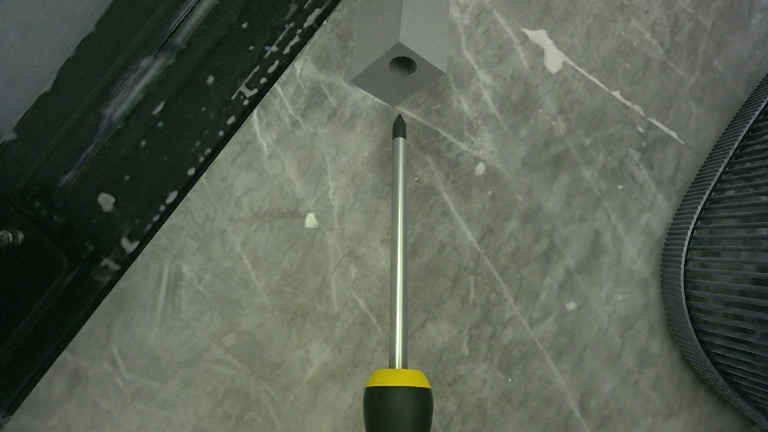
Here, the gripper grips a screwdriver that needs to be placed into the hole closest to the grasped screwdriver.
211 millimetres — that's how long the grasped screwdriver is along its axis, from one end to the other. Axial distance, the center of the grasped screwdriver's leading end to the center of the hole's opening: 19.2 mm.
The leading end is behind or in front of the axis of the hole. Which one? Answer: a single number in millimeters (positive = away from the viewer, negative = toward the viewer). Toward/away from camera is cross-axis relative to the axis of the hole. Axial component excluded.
7
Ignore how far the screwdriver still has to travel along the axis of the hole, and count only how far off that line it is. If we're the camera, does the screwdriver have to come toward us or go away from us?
toward us
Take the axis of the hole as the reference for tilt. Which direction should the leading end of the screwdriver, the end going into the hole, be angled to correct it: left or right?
right
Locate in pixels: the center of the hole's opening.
(402, 66)
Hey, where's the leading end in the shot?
(399, 114)
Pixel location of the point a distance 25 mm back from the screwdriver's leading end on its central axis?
(399, 164)
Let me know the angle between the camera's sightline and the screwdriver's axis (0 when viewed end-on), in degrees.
50
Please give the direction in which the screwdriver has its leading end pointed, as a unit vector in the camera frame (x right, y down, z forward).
[0.02, -0.90, 0.44]
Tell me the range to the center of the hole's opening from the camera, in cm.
19.0 cm
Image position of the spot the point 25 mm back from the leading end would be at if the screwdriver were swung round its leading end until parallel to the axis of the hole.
(394, 167)
